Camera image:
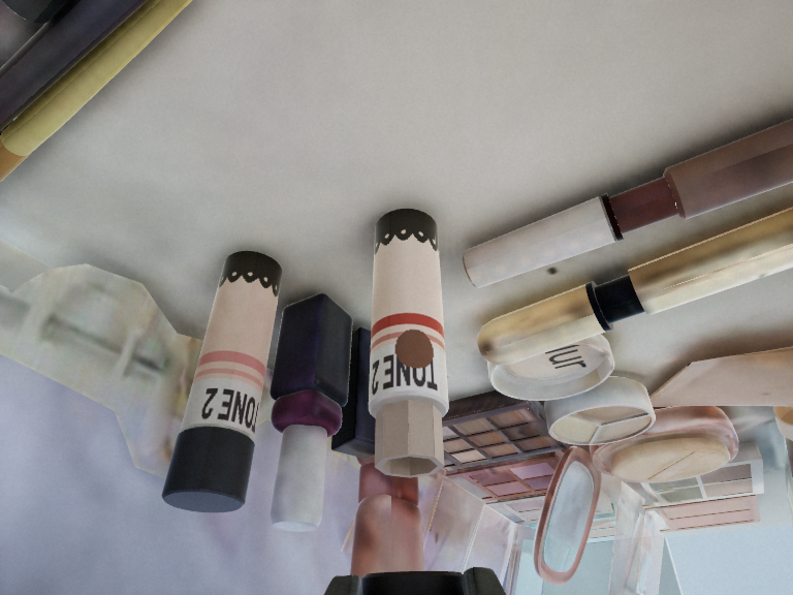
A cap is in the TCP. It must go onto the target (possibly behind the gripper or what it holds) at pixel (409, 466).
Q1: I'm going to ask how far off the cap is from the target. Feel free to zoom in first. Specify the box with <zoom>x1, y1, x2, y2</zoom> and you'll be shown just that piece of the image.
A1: <zoom>290, 375, 510, 595</zoom>
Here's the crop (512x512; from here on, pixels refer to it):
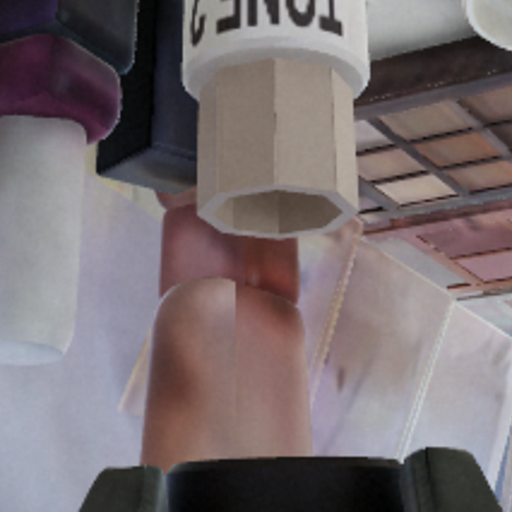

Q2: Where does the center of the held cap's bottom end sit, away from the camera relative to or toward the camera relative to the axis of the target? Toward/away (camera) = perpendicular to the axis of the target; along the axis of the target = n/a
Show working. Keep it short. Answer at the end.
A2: Leading end at (285, 463), target at (277, 213)
Gap along the axis ≈ 21.6 mm
Pushed straight on, it lands at (281, 201)
Its miss has a component of 11.4 px toward the camera
Scale that way ≈ 3.65 px/mm
Offset = 11.4 / 3.65 = 3.1 mm
Answer: toward

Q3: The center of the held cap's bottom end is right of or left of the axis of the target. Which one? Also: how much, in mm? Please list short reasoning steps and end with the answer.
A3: Leading end at (285, 463), target at (277, 213)
Gap along the axis ≈ 21.6 mm
Pushed straight on, it lands at (281, 201)
Its miss has a component of 4.2 px right
Scale that way ≈ 10.72 px/mm
Offset = 4.2 / 10.72 = 0.4 mm
Answer: 0.4 mm right

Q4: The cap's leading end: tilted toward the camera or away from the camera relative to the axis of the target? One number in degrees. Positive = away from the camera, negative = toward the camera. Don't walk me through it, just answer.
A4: -6
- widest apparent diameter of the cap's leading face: 242 px
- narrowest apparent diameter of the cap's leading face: 13 px
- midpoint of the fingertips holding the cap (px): (285, 510)
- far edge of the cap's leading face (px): (285, 469)
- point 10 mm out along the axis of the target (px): (279, 324)
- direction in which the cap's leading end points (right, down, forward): [-0.02, -0.86, 0.51]
